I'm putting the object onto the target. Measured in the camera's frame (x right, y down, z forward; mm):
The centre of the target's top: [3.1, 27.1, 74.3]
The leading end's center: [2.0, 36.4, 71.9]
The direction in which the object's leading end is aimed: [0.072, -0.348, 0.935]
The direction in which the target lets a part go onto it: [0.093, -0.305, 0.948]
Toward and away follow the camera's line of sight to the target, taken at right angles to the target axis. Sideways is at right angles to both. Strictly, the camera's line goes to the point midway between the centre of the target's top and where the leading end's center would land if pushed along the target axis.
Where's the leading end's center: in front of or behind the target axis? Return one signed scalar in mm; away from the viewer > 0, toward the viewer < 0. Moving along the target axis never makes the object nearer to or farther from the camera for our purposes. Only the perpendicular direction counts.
8.1

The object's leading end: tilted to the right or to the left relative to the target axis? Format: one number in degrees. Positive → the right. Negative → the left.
-1

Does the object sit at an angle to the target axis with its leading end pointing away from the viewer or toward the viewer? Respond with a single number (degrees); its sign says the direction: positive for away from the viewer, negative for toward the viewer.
-3
